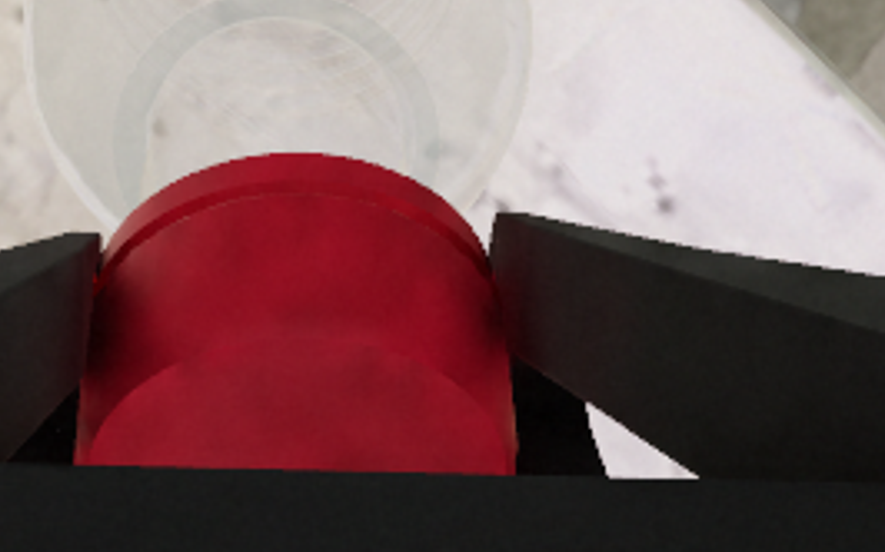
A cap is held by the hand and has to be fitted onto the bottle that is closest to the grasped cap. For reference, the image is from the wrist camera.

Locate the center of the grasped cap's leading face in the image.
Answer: [294, 308]
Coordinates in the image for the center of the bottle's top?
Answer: [276, 204]
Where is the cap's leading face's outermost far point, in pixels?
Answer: [292, 443]
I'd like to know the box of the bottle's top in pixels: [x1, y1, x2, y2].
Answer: [138, 74, 411, 330]
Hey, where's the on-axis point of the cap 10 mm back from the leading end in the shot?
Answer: [296, 403]
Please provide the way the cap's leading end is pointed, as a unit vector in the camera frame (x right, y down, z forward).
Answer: [-0.03, -0.64, 0.76]
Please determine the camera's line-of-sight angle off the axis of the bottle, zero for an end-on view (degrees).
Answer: 20°
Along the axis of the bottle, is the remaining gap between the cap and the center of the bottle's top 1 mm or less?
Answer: no
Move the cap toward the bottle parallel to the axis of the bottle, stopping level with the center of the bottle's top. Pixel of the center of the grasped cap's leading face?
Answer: [293, 203]
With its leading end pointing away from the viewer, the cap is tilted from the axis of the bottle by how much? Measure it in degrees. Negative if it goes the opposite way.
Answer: -21
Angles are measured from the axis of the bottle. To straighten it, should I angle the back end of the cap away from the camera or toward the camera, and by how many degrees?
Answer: Toward the camera, 21 degrees
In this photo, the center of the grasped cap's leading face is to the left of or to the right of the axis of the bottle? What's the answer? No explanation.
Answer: right
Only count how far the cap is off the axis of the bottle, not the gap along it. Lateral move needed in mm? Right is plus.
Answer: -1.6 mm
